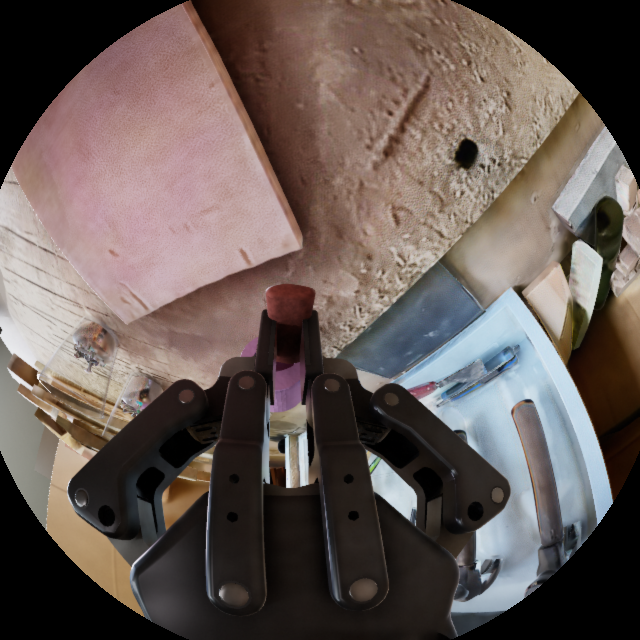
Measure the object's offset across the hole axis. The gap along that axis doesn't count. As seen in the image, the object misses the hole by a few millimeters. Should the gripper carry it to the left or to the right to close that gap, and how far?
To the left, 7.6 mm
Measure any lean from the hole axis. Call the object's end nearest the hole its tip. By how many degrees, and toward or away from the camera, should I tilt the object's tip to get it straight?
4.9 degrees, away from the camera.
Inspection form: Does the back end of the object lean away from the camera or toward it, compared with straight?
The back end leans 4.9° away from the camera.
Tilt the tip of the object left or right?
Right
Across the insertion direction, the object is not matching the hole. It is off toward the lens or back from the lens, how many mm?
Toward the lens, 4.4 mm.
